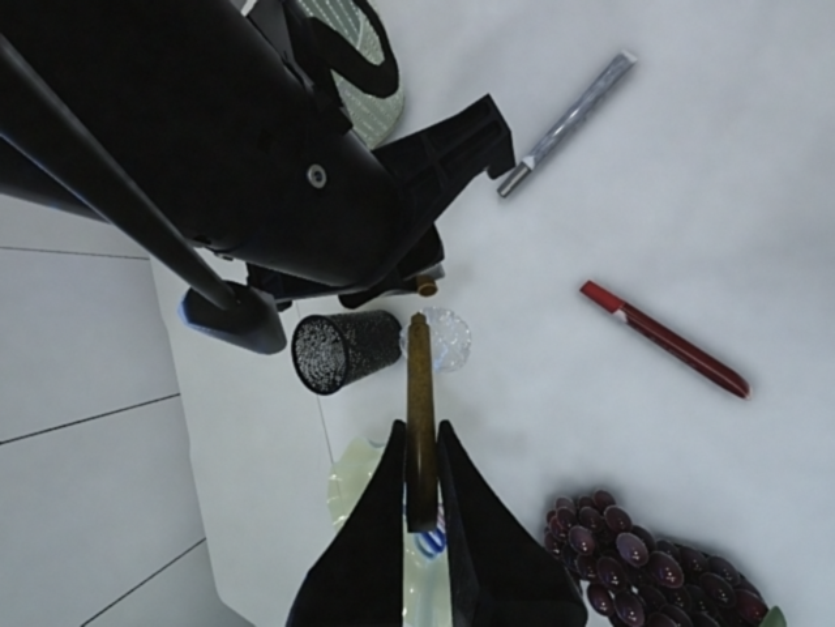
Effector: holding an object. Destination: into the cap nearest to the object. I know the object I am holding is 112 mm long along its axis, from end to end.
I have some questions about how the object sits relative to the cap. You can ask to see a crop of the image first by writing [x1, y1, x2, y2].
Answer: [330, 250, 470, 390]
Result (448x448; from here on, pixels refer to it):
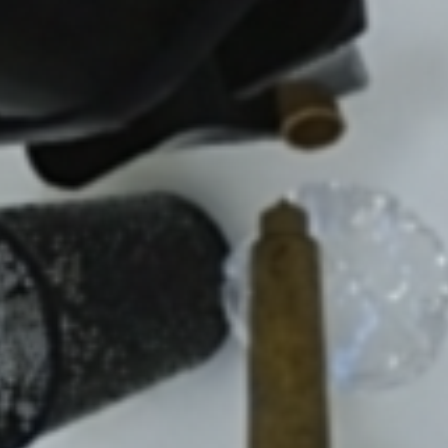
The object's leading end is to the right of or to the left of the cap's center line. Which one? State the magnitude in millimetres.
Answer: 9.0 mm left
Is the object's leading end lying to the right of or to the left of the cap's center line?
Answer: left
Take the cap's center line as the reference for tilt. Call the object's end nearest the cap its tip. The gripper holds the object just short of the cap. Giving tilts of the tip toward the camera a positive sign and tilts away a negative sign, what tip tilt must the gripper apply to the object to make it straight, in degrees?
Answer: +4°
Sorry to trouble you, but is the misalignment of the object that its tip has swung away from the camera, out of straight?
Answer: Yes
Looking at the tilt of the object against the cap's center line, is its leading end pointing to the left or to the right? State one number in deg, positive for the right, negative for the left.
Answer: 7
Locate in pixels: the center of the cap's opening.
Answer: (314, 131)
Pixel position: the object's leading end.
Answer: (284, 198)
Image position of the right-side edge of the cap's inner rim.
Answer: (340, 126)
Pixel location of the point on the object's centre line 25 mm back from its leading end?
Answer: (286, 301)
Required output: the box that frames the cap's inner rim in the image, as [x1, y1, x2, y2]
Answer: [288, 113, 339, 148]
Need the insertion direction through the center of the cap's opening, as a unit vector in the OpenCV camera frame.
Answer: [-0.14, -0.81, 0.57]
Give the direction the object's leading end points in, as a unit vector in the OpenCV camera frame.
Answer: [-0.01, -0.79, 0.61]
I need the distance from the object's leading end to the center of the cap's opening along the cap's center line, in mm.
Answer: 17.1
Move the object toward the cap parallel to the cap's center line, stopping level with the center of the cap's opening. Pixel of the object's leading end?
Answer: (273, 136)
